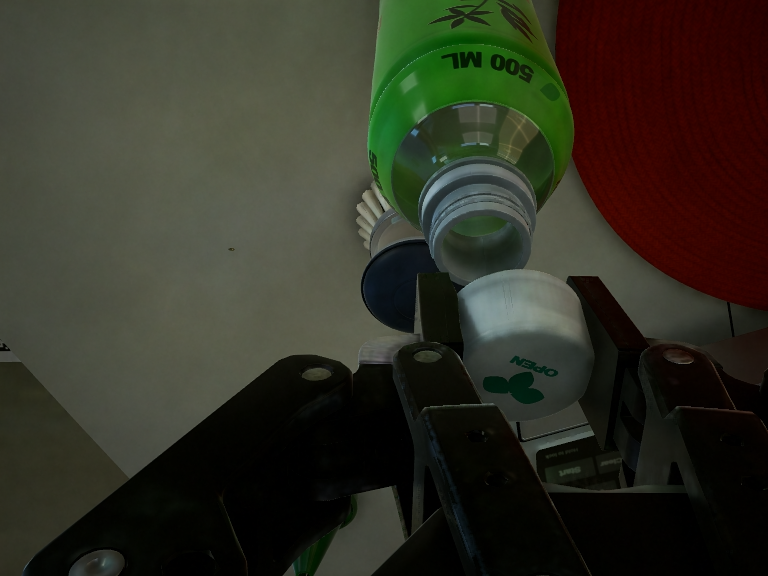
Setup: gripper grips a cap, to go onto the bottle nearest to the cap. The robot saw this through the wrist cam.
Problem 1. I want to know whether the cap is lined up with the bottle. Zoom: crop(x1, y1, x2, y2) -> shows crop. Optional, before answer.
crop(340, 0, 730, 390)
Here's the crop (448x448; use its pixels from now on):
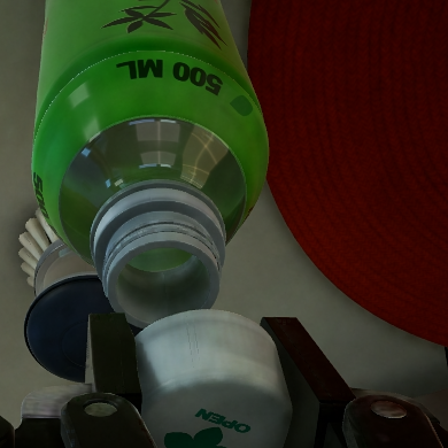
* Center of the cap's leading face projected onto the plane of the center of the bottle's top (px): (180, 260)
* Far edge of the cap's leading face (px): (202, 417)
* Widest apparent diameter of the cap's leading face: 161 px
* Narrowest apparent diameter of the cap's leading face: 111 px

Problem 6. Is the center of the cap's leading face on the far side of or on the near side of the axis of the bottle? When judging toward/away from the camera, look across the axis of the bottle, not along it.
Near side

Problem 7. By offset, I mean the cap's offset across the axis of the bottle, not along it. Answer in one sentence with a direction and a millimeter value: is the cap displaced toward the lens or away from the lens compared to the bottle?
It is displaced 6.6 mm toward the lens.
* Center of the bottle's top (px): (163, 287)
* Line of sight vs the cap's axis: 46 degrees
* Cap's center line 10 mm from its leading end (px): (203, 405)

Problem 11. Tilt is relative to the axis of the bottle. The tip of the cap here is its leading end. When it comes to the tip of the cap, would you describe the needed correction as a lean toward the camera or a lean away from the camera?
Away
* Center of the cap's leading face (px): (196, 365)
